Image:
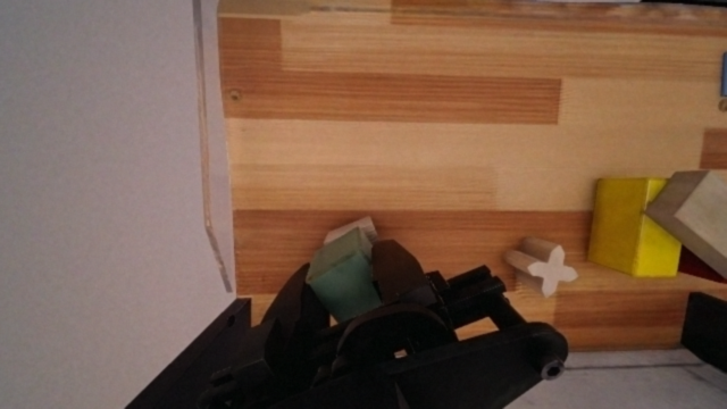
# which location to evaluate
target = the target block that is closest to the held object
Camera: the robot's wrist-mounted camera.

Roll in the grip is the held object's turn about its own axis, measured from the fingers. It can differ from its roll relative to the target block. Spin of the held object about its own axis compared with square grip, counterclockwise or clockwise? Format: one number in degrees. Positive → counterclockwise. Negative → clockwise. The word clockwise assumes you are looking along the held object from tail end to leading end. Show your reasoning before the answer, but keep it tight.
Across its leading end, its midline runs from (329,272) to (373,246)
Square in the fingers, that would run from (327,269) to (374,249)
So it's rolled about 8° counterclockwise
=> +8
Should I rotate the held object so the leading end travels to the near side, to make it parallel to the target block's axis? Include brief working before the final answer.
If it were straight, the held object would be seen about 19° from end-on
It's seen about 28° from end-on
Its tail end leans 28 - 19 = 9° to the far side, so its leading end points to the near side
=> No
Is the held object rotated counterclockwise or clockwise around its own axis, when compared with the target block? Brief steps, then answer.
Across its leading end, its midline runs from (329,272) to (373,246)
Matched to the target block, that would run from (326,268) to (375,250)
So it's rolled about 11° counterclockwise
=> Counterclockwise
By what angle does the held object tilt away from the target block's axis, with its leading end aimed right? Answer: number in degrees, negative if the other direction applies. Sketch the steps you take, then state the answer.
Leading end at (351,259)
20 mm back along its center line: (350,279)
If it were straight, that would be at (350,273)
The difference has a component of 0.3 px right
At about 2.13 px/mm, that's 0.3 / 2.13 = 0.1 mm
Its tail end leans asin(0.1 / 20) = 0° that way
=> 0
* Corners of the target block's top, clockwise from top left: (322,242), (372,222), (391,269), (342,289)
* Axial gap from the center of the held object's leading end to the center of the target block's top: 3.1 mm
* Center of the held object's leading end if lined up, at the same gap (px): (357,258)
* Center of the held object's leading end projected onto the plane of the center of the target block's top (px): (351,257)
